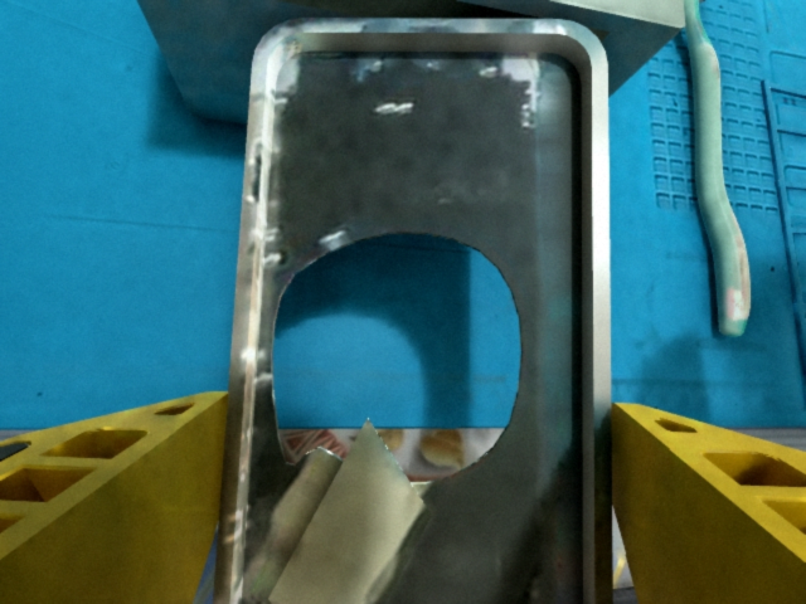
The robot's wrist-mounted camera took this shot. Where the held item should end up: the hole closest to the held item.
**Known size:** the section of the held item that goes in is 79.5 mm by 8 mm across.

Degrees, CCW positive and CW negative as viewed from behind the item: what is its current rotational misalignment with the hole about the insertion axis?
13°

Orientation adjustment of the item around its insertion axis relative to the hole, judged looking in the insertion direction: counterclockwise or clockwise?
clockwise

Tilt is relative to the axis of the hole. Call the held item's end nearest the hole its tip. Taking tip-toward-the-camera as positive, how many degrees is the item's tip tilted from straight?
4 degrees

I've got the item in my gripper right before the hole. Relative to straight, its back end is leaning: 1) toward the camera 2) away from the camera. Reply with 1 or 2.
2

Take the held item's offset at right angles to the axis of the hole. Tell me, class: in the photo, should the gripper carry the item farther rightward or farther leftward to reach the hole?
It should carry it farther rightward.

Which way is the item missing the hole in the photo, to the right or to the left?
It's missing it to the left.
